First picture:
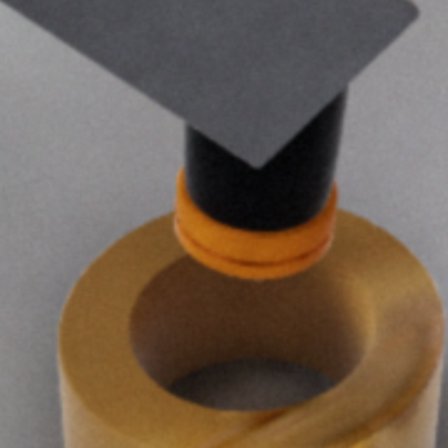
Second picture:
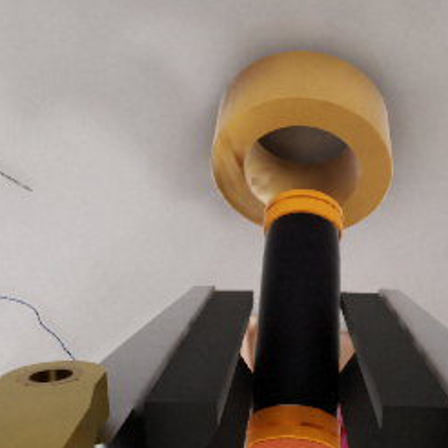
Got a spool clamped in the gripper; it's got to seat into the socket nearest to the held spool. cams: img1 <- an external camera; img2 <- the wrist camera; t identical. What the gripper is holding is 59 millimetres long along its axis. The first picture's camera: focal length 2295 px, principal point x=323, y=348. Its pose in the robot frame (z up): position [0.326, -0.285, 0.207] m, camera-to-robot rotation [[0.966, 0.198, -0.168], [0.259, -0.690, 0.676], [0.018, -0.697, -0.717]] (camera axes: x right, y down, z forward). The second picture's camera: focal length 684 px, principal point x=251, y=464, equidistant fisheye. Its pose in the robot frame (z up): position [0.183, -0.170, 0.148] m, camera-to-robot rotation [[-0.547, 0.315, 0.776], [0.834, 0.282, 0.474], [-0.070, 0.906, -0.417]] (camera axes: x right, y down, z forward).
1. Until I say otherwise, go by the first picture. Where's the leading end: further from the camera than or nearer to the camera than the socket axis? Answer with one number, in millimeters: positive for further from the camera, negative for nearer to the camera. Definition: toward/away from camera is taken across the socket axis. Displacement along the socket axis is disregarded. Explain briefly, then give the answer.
The first picture: leading end at x=253, y=227, socket at x=251, y=322
The second picture: leading end at x=303, y=213, socket at x=302, y=172
Let g be the gap along the axis, d the offset away from the first picture's camera, and s the offset to the right in the first picture
s ≈ 0.3 mm
In the first picture it looks 10.4 mm out along the axis: 0.7 g + 0.71 d = 10.4
In the second picture it looks 0.6 mm across the axis (right is positive): 0.95 d - 0.32 s = 0.6
Solving: g = 14.1 mm, d = 0.7 mm
Final answer: 0.7
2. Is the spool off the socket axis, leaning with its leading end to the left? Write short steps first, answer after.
Leading end at x=253, y=227
10 mm back along its center line: x=260, y=158
If it were straight, that would be at x=253, y=159
The difference has a component of 7.3 px to the right
At about 9.33 px/mm, that's 7.3 / 9.33 = 0.8 mm
Its back end leans asin(0.8 / 10) = 5° that way, so its leading end points to the left
Final answer: yes
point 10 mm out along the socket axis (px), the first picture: x=251, y=259
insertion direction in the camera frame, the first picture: [-0.02, 0.70, 0.72]
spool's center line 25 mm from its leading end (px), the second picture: x=299, y=304
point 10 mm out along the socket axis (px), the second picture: x=301, y=200
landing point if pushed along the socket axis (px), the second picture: x=304, y=173
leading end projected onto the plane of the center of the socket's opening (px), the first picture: x=254, y=317
